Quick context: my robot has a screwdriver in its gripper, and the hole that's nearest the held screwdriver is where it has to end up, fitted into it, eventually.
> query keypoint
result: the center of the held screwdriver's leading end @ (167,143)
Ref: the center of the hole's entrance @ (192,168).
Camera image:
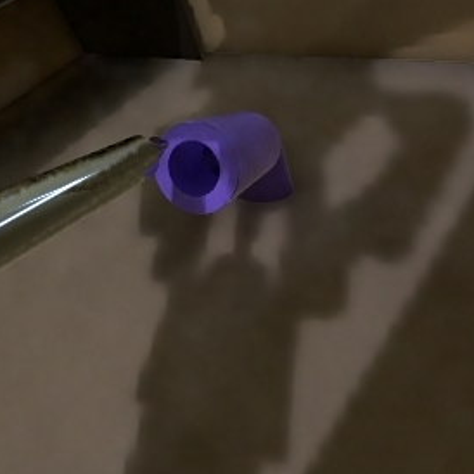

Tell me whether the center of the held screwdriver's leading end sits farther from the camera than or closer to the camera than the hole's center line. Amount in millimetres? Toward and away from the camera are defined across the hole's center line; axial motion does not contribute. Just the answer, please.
0.6 mm farther
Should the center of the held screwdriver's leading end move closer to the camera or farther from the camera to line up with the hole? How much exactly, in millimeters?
0.6 mm closer
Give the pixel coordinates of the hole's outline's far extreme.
(169,176)
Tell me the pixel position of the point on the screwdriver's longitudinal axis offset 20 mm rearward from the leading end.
(116,169)
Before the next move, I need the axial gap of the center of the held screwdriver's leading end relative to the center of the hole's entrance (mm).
6.5
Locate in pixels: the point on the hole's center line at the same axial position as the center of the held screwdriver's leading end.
(180,174)
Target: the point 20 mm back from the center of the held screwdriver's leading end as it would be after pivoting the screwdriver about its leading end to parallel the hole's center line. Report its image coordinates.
(113,157)
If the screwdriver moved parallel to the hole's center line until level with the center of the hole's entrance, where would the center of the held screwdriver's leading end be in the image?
(180,139)
